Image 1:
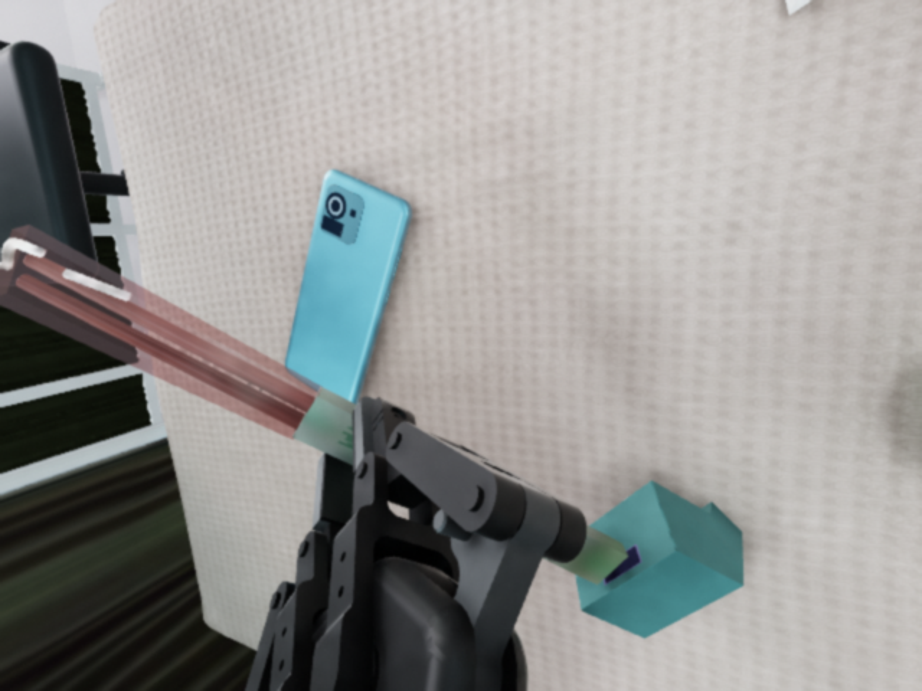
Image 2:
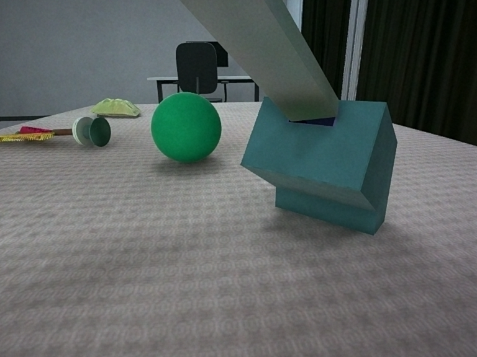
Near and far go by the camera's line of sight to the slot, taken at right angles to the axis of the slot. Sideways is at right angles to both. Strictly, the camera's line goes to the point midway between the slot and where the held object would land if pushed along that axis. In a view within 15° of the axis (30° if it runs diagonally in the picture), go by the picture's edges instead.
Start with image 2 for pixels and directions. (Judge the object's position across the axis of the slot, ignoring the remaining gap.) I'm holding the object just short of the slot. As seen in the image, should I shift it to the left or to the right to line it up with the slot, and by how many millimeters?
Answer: To the left, 2 mm

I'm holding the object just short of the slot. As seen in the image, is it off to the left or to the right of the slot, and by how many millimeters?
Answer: To the right, 2 mm

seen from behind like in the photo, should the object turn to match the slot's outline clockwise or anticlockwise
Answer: clockwise

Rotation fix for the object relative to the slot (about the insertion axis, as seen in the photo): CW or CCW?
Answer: CW

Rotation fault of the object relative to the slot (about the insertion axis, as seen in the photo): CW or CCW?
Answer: CCW

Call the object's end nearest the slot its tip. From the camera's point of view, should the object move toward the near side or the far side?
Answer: Toward the far side.
